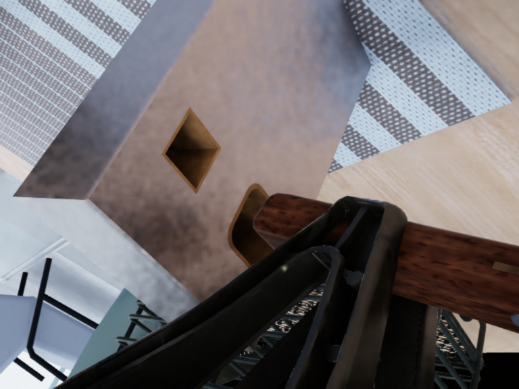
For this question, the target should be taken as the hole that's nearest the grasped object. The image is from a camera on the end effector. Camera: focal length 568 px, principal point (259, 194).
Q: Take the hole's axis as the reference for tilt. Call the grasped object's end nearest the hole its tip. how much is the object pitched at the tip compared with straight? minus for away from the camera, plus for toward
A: -15°
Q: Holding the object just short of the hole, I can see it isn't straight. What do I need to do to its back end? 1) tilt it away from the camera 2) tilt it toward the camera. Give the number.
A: 1
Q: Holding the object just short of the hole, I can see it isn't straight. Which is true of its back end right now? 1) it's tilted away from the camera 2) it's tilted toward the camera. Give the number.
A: 2
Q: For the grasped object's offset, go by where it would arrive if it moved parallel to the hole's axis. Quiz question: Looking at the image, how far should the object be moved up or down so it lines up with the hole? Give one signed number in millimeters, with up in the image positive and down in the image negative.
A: -2 mm
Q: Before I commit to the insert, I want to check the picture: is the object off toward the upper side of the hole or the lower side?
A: It's off toward the upper side in the picture.
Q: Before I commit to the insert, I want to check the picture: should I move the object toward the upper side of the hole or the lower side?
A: Move it toward the lower side in the picture.
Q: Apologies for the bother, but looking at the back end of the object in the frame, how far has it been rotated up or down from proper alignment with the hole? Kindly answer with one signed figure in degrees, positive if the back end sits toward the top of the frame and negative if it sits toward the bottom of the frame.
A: -8°
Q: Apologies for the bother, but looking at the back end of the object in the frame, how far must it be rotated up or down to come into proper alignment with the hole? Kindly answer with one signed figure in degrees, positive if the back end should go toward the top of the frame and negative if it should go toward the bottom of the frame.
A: +8°
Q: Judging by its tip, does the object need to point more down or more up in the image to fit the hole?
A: down
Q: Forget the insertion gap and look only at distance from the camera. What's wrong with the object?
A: Too close to the camera.
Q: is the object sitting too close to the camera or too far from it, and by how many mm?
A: too close to the camera, 8 mm
